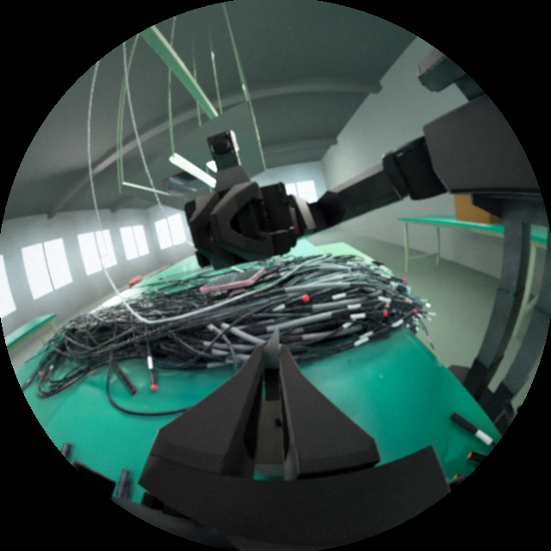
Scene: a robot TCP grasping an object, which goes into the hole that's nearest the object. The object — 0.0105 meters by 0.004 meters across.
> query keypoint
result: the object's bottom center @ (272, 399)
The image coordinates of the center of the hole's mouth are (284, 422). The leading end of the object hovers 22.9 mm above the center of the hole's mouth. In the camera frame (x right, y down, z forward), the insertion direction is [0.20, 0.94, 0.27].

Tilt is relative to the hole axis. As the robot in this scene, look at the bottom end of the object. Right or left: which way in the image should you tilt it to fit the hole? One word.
right

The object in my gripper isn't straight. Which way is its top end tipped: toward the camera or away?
Toward the camera.

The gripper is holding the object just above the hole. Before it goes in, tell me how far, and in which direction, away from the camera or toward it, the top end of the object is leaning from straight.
6 degrees, toward the camera

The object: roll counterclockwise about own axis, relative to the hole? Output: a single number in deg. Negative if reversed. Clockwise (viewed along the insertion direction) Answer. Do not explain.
7

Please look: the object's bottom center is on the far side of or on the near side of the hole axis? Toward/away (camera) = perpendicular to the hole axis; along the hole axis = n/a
far side

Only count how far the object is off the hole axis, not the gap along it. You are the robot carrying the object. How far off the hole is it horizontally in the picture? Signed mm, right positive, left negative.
-1.9 mm

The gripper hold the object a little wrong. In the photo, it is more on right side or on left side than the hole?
Left side

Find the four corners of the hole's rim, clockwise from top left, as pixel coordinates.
(274, 418), (294, 417), (294, 425), (274, 427)

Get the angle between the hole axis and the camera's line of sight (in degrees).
31 deg

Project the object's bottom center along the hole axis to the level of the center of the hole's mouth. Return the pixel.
(279, 415)
